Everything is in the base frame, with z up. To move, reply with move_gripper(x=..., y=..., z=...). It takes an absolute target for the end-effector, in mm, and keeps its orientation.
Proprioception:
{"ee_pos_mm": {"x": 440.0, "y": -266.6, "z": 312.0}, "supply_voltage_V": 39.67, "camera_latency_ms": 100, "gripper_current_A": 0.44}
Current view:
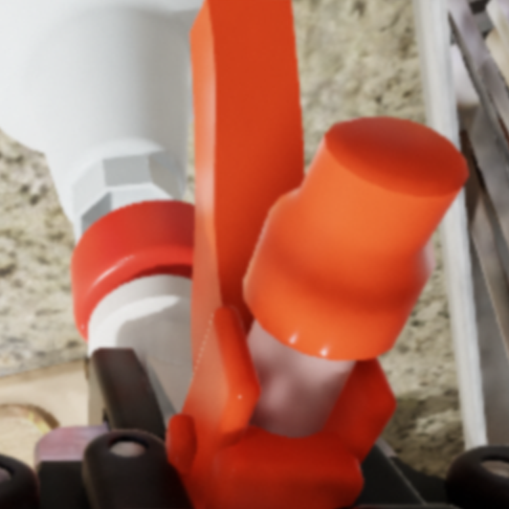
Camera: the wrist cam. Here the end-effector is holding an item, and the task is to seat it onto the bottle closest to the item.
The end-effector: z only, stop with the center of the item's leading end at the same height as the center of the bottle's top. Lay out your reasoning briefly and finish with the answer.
Now at {"x": 440.0, "y": -266.6, "z": 312.0}
Move by {"x": 0.0, "y": 0.0, "z": -33.1}
x: 440.0 + 0.0 = 440.0
y: -266.6 + 0.0 = -266.6
z: 312.0 - 33.1 = 278.9
Answer: move_gripper(x=440.0, y=-266.6, z=278.9)
